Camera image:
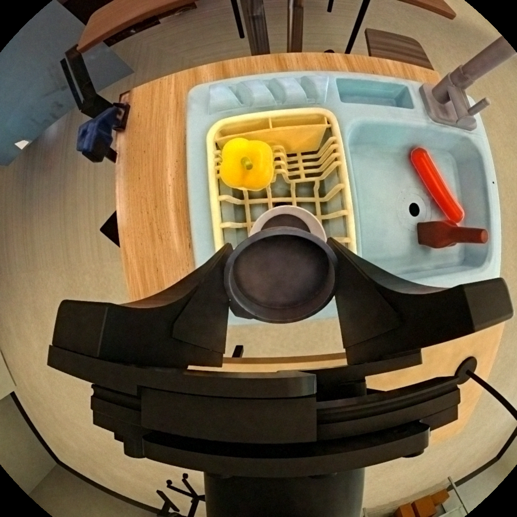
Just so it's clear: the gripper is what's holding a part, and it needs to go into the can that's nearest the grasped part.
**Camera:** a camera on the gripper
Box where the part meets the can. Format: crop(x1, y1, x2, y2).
crop(180, 140, 390, 350)
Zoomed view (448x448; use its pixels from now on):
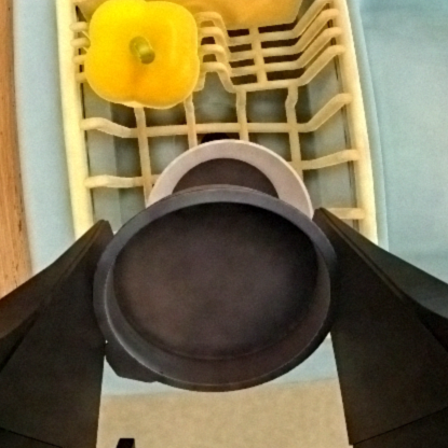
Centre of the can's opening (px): [230, 224]
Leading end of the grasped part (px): [216, 281]
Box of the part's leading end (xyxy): [112, 183, 319, 358]
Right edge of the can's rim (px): [311, 225]
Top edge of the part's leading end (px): [220, 183]
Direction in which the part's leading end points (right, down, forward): [0.04, -0.51, 0.86]
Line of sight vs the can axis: 4°
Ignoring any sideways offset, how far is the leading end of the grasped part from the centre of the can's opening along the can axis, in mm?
Can't tell exactly from nearly end-on: probably 37 to 56 mm. A side view would settle it.
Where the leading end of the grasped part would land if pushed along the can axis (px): [215, 260]
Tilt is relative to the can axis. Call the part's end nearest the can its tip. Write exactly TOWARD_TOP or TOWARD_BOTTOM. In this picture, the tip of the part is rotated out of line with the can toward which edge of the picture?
TOWARD_TOP
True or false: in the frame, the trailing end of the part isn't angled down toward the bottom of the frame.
False
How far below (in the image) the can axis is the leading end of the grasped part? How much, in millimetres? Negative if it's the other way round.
13.4
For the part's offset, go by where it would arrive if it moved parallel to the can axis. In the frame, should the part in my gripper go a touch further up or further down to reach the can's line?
up
